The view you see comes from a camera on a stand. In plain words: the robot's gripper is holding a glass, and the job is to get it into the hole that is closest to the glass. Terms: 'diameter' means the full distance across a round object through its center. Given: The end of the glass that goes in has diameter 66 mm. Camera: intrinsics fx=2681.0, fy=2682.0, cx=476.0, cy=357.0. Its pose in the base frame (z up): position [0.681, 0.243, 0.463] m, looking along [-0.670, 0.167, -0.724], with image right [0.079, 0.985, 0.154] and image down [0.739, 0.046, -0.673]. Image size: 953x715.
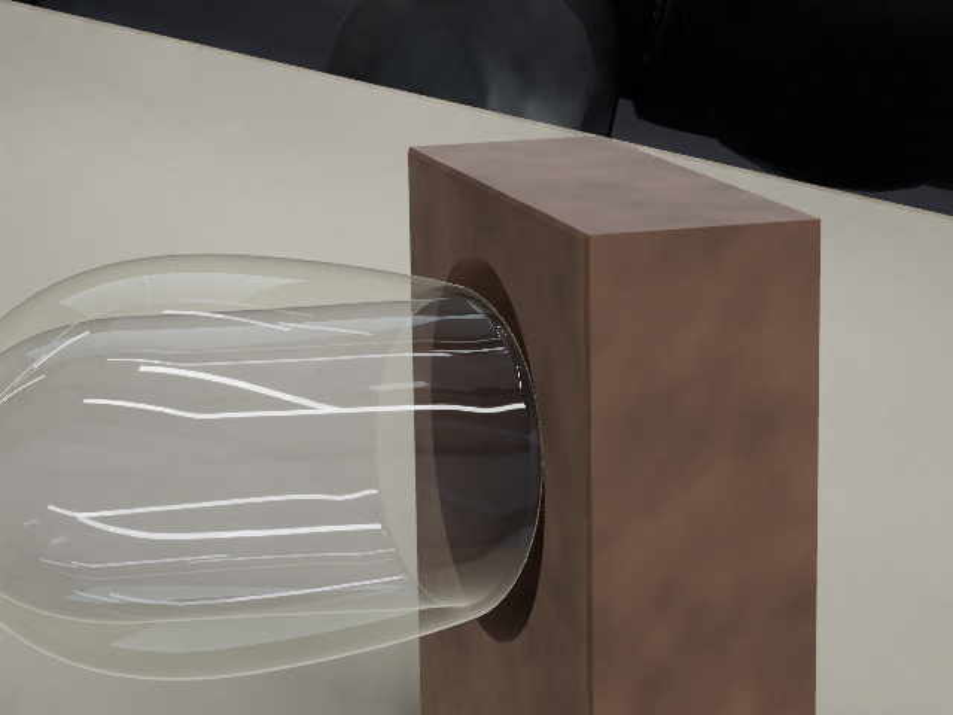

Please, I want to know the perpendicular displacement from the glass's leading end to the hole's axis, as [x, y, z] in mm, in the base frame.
[-7.2, -1.2, -8.8]
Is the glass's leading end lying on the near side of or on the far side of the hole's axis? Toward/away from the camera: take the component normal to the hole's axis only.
Near side
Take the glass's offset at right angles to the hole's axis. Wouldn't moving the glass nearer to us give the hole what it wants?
No
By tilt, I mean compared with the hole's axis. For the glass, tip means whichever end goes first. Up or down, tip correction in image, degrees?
Up 2°
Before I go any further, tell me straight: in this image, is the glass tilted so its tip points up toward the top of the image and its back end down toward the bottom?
No
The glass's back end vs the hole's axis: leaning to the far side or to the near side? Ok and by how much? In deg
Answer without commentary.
Near side, 15°
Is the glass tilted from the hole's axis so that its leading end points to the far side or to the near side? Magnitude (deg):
Far side, 15°
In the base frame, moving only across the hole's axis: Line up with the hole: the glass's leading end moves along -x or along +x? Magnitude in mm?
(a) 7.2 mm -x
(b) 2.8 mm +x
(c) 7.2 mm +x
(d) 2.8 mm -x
a
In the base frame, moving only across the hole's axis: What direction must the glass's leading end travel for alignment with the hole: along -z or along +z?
-z
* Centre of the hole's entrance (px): (484, 448)
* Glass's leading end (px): (455, 451)
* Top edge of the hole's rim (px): (466, 254)
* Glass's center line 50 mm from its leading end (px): (192, 467)
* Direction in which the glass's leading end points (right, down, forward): [0.85, -0.03, 0.52]
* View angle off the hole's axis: 74°
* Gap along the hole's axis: 8.5 mm
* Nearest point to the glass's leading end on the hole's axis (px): (437, 452)
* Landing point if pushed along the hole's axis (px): (502, 447)
